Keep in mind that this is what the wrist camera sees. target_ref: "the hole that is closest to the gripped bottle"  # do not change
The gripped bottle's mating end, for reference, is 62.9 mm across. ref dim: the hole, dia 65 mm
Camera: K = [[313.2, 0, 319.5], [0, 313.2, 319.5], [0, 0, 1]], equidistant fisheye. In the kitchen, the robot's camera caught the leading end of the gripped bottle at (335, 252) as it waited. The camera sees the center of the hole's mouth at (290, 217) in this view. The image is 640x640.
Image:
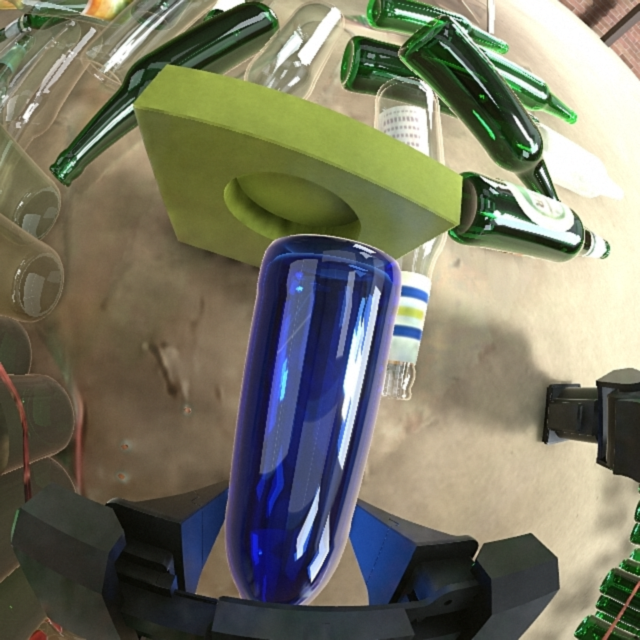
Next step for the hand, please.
Swing the gripped bottle's rear end 6° to the left and 10° toward the viewer, pivoting on its leading end. Shift the gripped bottle 24.2 mm to the left and 1.6 mm toward the viewer. Then push it straight in.
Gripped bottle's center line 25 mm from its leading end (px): (326, 307)
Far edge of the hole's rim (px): (287, 244)
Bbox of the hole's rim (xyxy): [223, 171, 361, 250]
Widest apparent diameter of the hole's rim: 143 px
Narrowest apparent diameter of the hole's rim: 68 px
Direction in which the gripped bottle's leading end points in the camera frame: [0.18, -0.98, 0.02]
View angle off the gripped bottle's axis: 76°
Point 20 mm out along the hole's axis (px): (277, 255)
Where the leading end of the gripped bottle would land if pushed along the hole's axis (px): (340, 234)
